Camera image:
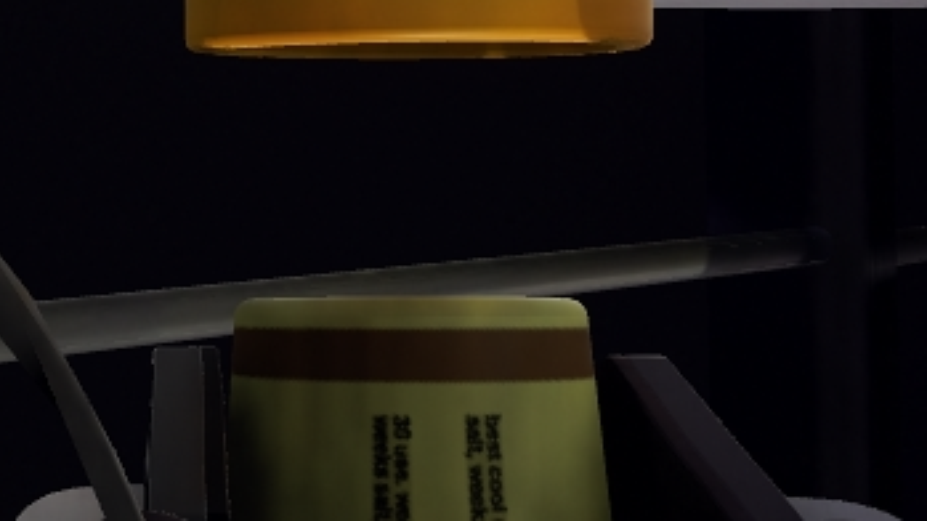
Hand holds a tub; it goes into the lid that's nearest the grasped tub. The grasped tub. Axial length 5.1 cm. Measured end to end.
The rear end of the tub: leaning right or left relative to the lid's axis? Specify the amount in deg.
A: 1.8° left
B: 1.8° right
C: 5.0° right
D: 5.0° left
B

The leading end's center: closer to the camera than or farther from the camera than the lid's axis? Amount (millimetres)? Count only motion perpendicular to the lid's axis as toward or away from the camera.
Unclear from this view: probably between 14.0 mm closer and 13.0 mm farther. A closer look or another angle would help.

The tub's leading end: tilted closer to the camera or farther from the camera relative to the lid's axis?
Farther

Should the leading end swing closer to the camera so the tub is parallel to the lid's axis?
Yes

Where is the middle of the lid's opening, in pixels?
[412, 49]

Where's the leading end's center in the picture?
[406, 298]

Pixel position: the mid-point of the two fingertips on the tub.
[400, 421]

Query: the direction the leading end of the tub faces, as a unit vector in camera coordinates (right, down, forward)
[0.00, -0.98, 0.18]

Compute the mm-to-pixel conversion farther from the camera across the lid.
0.4

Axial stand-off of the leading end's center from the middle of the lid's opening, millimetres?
27.2 mm

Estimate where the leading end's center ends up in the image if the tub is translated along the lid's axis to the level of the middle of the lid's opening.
[405, 48]
